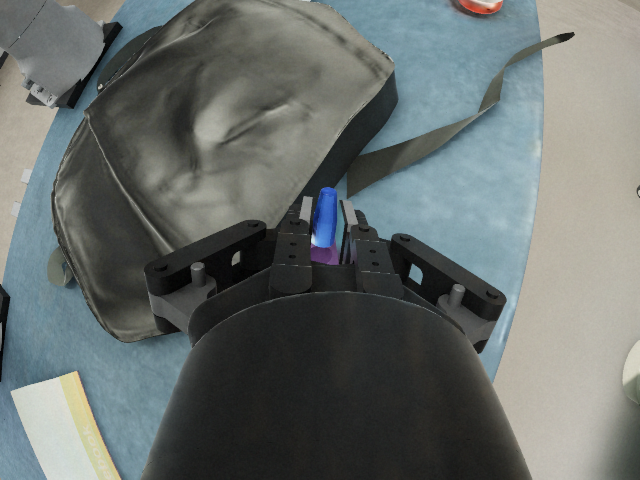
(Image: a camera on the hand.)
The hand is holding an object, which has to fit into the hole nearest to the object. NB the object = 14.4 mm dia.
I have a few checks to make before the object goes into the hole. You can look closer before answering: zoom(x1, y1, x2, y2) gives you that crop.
zoom(280, 180, 390, 290)
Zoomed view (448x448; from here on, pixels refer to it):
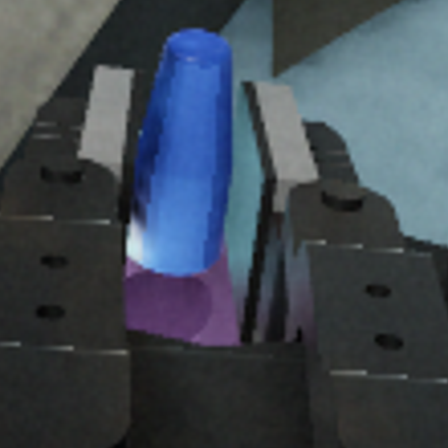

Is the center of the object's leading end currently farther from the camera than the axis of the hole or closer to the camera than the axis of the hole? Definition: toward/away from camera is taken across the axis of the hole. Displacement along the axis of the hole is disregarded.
closer

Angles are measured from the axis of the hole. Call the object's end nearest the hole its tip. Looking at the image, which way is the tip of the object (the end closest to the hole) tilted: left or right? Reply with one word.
left

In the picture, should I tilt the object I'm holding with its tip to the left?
No
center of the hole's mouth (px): (152, 310)
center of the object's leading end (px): (172, 246)
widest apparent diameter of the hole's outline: 123 px
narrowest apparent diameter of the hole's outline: 82 px
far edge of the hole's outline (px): (144, 270)
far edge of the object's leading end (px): (165, 217)
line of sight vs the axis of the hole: 48.2°
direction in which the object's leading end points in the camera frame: [-0.10, 0.80, 0.59]
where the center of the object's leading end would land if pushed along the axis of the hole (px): (185, 309)
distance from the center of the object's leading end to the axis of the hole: 0.005 m
